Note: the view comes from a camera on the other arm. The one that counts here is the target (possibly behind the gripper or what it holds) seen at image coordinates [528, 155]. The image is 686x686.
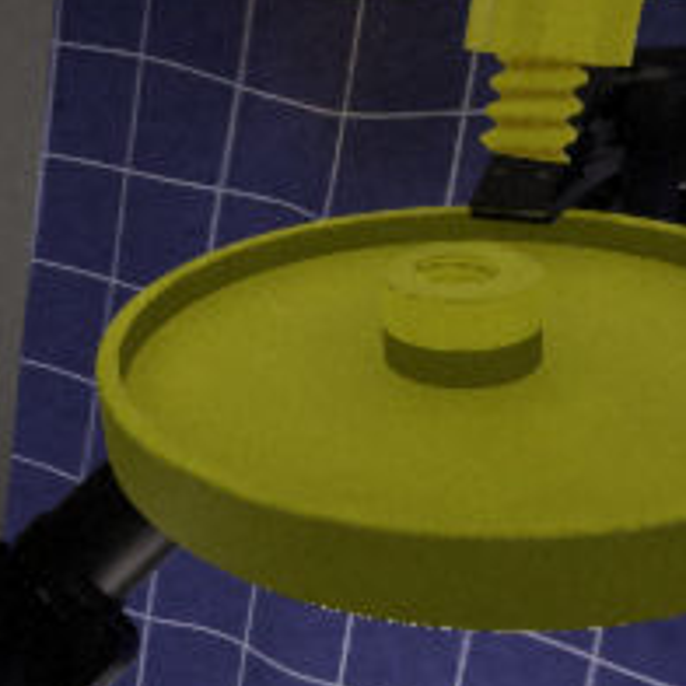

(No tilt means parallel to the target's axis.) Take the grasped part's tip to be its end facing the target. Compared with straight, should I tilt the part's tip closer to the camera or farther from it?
Farther from the camera.
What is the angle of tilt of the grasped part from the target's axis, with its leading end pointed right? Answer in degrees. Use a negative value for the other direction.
-10
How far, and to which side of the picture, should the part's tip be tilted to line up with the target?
10° to the right
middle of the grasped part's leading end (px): [459, 269]
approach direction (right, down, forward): [0.12, -0.98, -0.18]
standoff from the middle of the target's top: 32 mm
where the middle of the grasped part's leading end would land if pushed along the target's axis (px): [480, 146]
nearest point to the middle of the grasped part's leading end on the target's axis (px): [505, 282]
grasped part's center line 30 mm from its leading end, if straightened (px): [440, 379]
